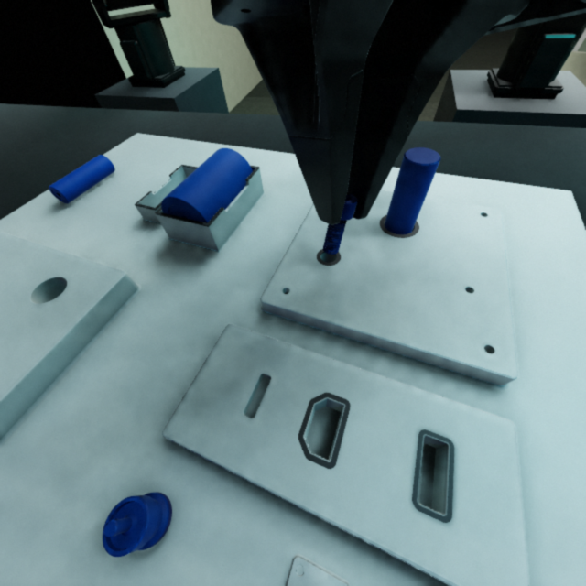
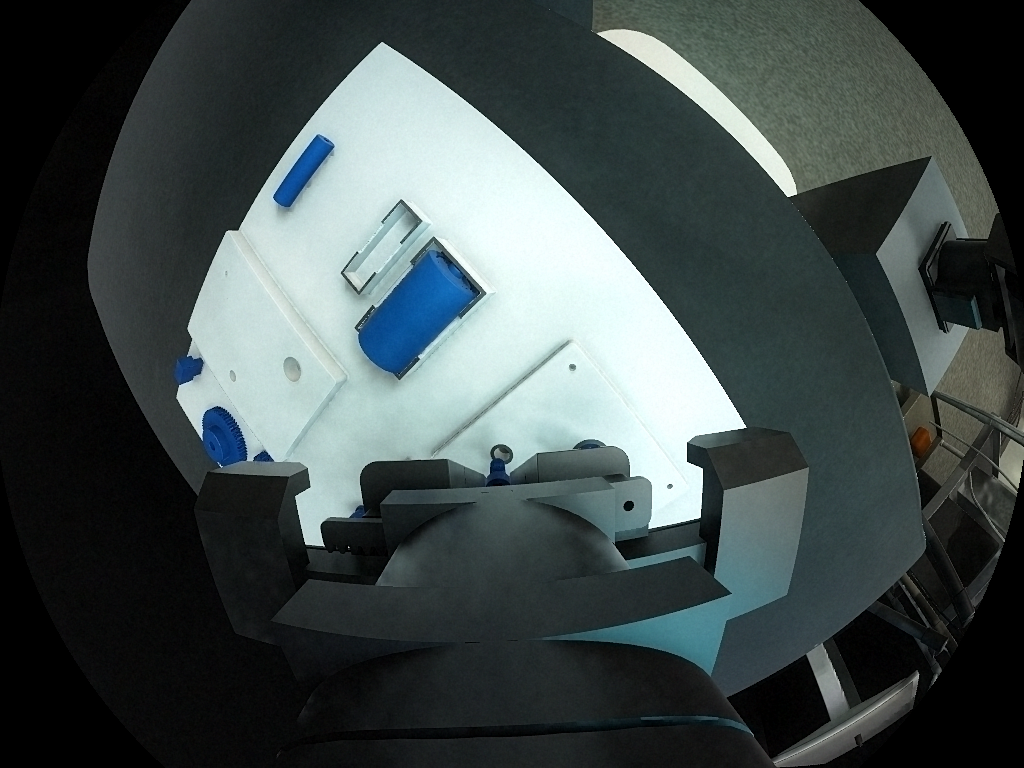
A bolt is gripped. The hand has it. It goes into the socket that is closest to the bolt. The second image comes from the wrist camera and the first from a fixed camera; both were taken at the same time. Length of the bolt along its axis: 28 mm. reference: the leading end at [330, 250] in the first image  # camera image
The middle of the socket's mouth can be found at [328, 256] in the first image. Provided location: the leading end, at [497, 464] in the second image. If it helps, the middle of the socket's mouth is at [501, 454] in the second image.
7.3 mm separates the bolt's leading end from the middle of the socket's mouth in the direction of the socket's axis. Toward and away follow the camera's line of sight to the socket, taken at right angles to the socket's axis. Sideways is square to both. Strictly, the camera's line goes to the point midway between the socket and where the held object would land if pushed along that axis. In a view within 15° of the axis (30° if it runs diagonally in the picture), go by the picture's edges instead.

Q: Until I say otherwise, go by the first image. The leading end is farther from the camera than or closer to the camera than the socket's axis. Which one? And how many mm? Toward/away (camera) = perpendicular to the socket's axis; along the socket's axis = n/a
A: closer, 3 mm
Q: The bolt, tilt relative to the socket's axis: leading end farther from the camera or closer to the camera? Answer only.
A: closer
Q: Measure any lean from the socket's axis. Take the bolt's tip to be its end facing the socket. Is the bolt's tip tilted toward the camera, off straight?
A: Yes.
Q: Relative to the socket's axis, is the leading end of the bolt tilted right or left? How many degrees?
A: left, 8°
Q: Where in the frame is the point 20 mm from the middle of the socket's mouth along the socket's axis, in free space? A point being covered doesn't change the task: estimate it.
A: [330, 227]
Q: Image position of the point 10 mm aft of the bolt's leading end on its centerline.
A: [334, 233]
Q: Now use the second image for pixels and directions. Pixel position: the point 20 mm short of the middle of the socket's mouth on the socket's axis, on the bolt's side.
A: [493, 472]
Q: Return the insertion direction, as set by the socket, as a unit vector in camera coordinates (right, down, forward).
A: [0.17, -0.29, 0.94]
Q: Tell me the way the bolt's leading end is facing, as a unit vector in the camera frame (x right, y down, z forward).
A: [-0.05, -0.21, 0.98]
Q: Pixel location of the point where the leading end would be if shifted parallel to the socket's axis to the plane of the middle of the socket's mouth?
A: [500, 458]
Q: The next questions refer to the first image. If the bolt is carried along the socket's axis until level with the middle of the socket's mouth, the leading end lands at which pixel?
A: [329, 260]
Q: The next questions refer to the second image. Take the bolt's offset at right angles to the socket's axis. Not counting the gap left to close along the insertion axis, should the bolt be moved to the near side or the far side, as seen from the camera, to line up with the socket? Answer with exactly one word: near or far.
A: near
